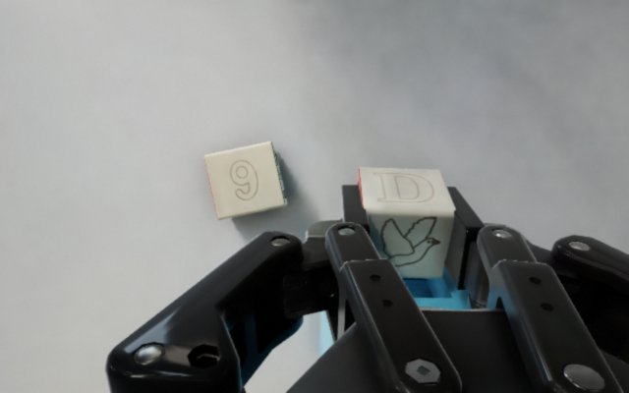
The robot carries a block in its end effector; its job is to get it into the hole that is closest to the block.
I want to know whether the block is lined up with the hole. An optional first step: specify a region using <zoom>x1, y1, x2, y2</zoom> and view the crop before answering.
<zoom>300, 100, 520, 320</zoom>
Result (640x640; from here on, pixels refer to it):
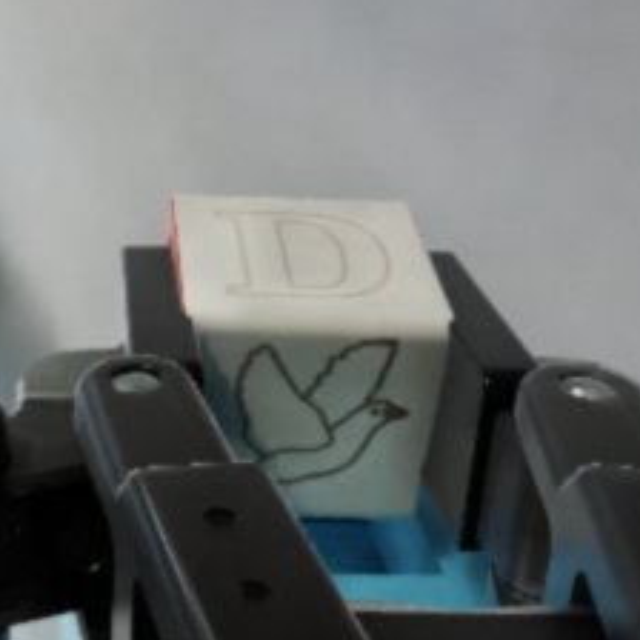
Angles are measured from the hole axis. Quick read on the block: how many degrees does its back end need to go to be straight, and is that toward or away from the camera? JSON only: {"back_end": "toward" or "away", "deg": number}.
{"back_end": "away", "deg": 8}
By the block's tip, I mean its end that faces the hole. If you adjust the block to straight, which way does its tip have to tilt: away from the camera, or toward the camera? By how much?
Toward the camera, 8 degrees
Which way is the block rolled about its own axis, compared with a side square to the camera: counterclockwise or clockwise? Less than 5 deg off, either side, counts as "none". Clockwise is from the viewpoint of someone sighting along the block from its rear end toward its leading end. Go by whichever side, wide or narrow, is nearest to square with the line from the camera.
counterclockwise
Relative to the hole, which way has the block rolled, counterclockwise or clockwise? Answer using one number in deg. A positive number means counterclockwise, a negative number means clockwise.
-3
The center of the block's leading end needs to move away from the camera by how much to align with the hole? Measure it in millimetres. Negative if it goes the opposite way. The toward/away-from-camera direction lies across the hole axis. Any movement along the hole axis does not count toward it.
-0.1
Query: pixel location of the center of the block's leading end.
(275, 444)
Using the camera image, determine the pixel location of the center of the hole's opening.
(292, 503)
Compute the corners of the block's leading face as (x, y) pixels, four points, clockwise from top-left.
(155, 373), (371, 381), (415, 526), (164, 517)
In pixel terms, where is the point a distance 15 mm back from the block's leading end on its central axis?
(289, 352)
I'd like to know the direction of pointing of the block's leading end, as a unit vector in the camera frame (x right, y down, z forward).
[-0.02, 0.84, 0.54]
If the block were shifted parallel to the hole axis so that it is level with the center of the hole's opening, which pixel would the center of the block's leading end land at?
(268, 498)
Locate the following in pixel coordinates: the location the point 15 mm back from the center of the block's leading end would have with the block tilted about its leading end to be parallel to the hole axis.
(288, 343)
